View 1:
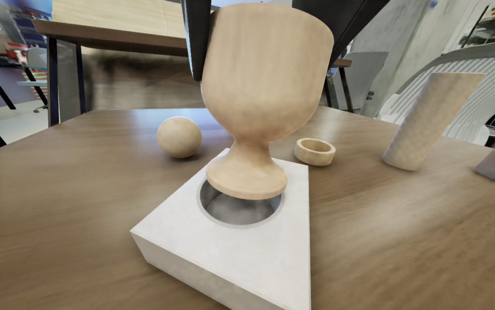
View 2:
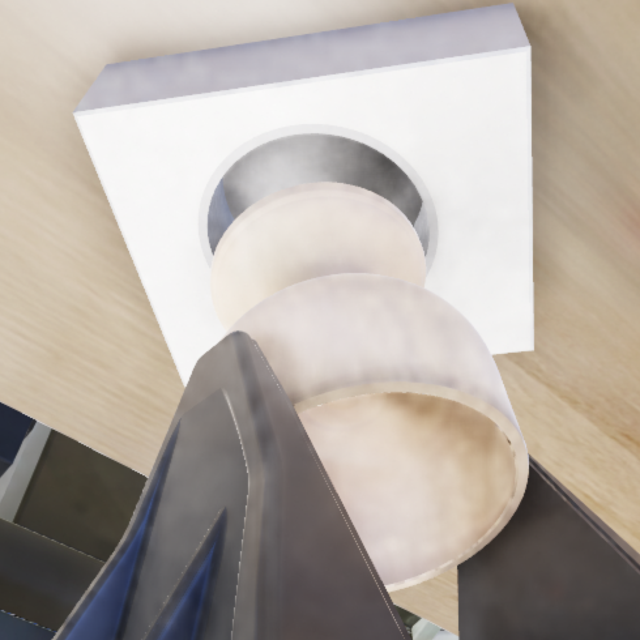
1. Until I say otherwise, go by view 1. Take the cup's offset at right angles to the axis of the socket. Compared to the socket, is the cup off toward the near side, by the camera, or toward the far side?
Toward the near side, 0.8 mm.
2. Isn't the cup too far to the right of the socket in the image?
Yes
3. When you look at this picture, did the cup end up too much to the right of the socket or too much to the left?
right
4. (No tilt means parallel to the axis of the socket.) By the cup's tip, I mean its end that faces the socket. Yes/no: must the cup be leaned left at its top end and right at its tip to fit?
yes
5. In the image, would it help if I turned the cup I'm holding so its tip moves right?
Yes
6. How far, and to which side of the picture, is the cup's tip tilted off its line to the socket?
5° to the left
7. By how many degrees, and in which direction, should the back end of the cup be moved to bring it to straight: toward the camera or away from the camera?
9°, toward the camera
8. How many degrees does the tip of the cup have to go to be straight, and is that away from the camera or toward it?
9°, away from the camera
